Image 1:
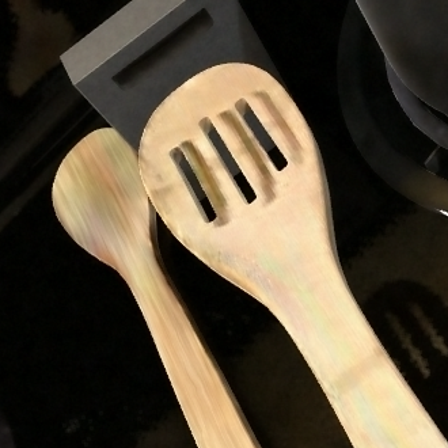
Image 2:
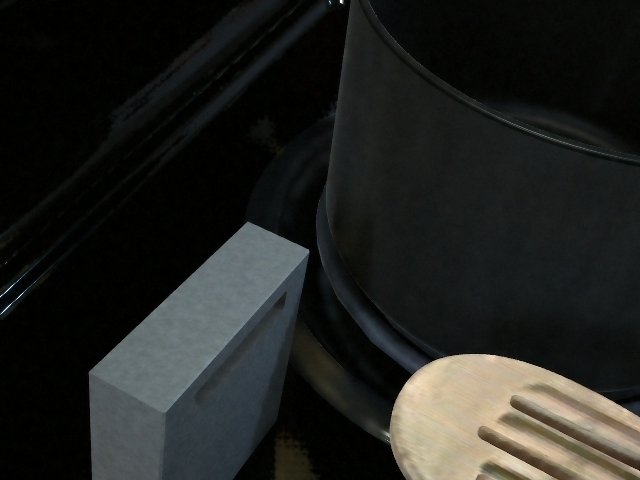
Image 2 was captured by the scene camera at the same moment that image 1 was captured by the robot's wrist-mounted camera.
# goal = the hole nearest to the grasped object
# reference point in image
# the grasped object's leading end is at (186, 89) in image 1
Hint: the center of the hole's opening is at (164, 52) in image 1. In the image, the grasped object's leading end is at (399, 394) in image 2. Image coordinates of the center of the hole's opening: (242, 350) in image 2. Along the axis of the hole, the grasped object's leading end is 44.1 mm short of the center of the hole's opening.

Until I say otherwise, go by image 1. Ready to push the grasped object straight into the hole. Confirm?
No. Move the grasped object 11 mm away from the camera. Then slide it straight in.
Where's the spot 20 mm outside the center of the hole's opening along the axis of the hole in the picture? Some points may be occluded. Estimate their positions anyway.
(180, 79)
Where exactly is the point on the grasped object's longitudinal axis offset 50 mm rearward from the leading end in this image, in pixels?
(235, 172)
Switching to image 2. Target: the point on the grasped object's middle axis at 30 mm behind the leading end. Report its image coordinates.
(513, 450)
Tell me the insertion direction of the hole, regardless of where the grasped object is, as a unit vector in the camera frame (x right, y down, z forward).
[-0.88, -0.40, 0.27]
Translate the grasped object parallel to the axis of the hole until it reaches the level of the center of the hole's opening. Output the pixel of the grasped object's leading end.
(248, 319)
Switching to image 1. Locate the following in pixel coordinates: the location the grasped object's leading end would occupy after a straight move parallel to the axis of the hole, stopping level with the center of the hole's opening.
(148, 27)
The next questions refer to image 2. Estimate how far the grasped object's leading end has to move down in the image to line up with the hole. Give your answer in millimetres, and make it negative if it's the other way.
+8
